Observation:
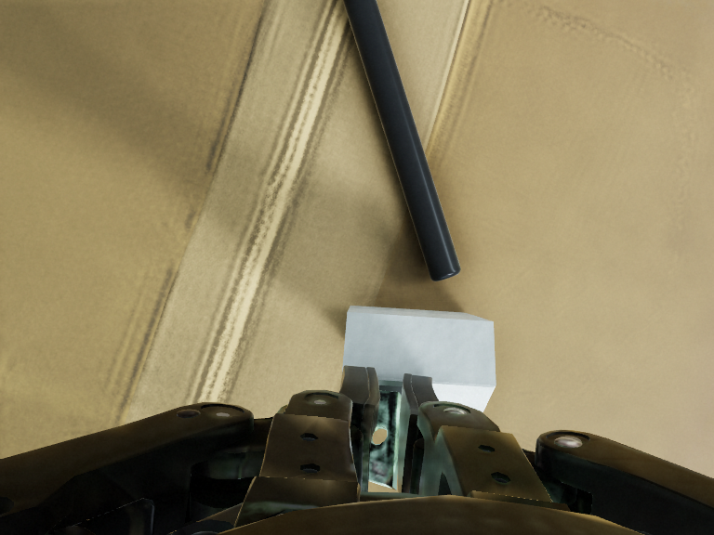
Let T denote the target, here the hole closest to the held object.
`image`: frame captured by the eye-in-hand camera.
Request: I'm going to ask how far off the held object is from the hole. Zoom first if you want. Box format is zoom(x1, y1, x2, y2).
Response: zoom(280, 330, 480, 530)
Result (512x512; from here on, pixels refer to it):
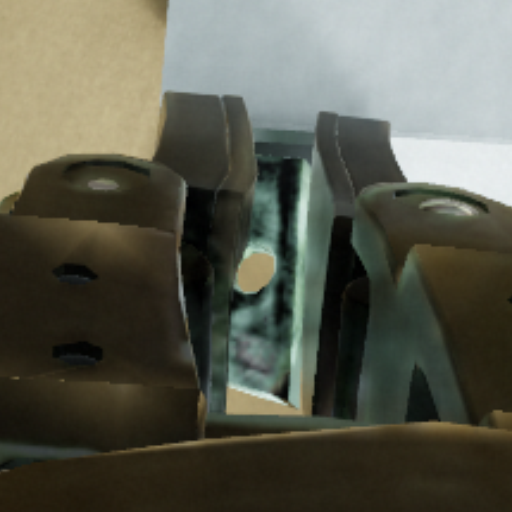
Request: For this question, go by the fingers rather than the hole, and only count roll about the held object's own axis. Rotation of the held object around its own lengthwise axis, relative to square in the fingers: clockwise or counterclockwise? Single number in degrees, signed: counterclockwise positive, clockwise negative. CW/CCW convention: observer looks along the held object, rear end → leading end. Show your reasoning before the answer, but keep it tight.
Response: Across its leading end, its midline runs from [217, 154] to [308, 150]
Square in the fingers, that would run from [214, 148] to [309, 156]
So it's rolled about 21° counterclockwise
=> +21
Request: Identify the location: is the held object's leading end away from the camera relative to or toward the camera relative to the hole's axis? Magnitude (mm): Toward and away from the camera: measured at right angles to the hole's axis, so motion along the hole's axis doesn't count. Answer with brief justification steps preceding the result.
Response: Leading end at [262, 152], hole at [260, 152]
Gap along the axis ≈ 1.0 mm
Pushed straight in, it lands at [262, 143]
Its miss has a component of 9.8 px toward the camera
Scale that way ≈ 3.61 px/mm
Offset = 9.8 / 3.61 = 2.7 mm
=> 2.7 mm toward
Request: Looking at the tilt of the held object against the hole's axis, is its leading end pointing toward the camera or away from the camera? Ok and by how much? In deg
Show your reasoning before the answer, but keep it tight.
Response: If it were straight, the held object would be seen about 68° from end-on
It's seen about 70° from end-on
Its rear end leans 70 - 68 = 2° away from the camera, so its leading end points toward the camera
=> 2° toward
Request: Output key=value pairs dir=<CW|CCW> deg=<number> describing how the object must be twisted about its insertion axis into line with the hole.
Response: dir=CW deg=20
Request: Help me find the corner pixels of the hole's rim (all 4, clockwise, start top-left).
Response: [198, 137], [324, 146], [320, 167], [197, 159]
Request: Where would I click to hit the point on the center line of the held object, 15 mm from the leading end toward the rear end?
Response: [253, 296]
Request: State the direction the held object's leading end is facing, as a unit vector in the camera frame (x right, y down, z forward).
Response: [0.07, -0.86, 0.50]
